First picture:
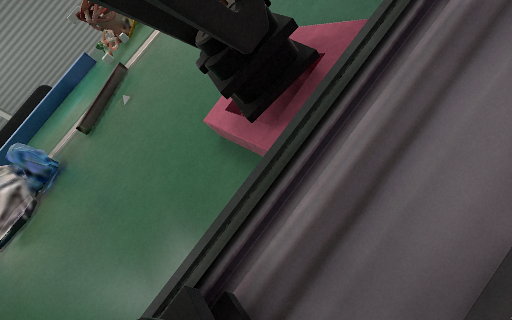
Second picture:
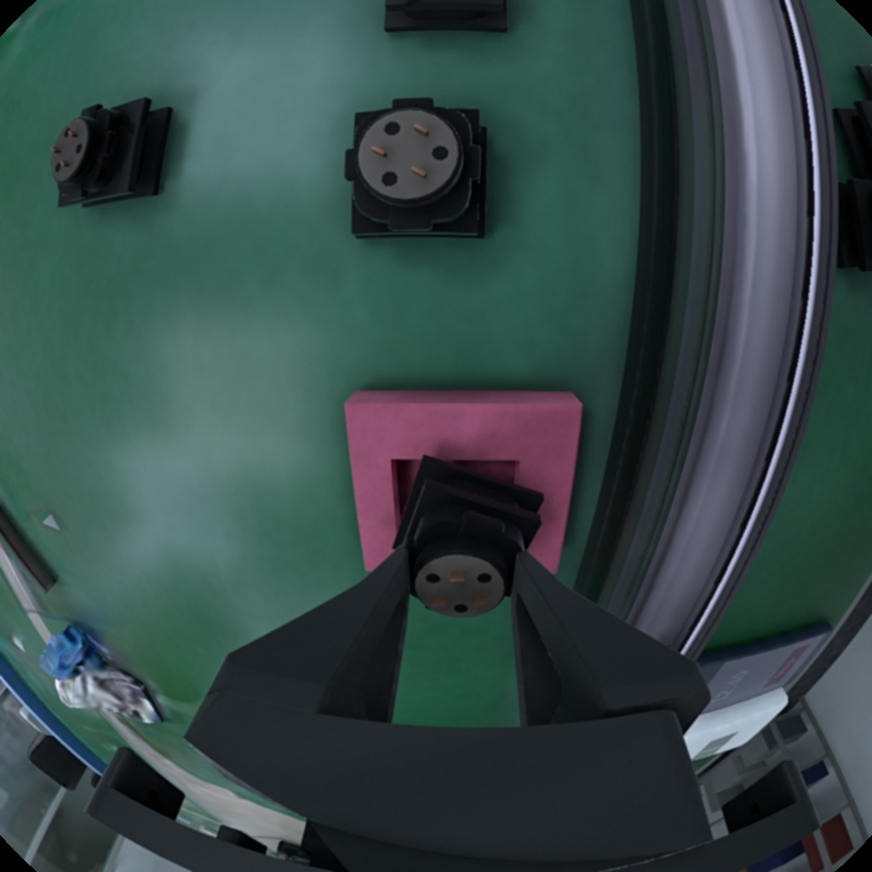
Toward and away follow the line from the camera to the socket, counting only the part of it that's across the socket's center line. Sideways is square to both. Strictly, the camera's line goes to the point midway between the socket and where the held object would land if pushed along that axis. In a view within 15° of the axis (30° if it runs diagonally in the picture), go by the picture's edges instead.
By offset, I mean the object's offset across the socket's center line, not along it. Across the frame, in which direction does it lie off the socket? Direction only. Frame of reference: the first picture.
right

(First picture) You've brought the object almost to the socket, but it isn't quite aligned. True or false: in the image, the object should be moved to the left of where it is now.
True

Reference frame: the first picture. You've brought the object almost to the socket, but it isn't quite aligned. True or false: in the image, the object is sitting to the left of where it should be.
False

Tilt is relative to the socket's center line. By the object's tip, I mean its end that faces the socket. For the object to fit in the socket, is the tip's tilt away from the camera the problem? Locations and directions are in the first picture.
No

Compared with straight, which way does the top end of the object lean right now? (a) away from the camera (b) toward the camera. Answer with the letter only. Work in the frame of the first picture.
a

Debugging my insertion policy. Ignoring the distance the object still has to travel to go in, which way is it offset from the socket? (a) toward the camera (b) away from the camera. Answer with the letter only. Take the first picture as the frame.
a

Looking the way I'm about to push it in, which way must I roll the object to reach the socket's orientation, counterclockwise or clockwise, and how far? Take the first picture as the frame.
Counterclockwise, 18.7°.

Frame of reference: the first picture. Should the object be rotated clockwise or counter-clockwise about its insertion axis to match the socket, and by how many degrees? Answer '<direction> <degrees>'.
counter-clockwise 18.7

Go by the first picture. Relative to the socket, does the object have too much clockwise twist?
Yes.

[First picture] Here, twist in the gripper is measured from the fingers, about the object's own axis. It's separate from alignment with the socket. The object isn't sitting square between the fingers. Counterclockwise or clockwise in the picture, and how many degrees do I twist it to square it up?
Counterclockwise, 17.7°
